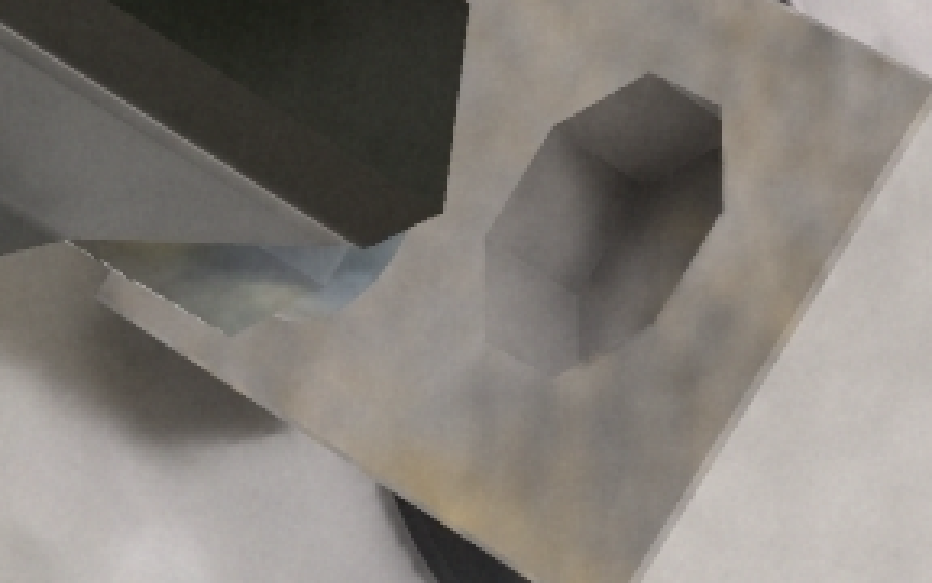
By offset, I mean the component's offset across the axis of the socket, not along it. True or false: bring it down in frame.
False

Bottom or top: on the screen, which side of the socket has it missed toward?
bottom

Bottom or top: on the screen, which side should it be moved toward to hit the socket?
top

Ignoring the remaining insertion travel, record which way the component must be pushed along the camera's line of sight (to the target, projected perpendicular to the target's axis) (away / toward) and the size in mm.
Toward, 15.5 mm

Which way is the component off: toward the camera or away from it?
Away from the camera, 15.5 mm.

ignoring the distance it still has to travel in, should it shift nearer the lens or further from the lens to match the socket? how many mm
nearer the lens, 15.5 mm
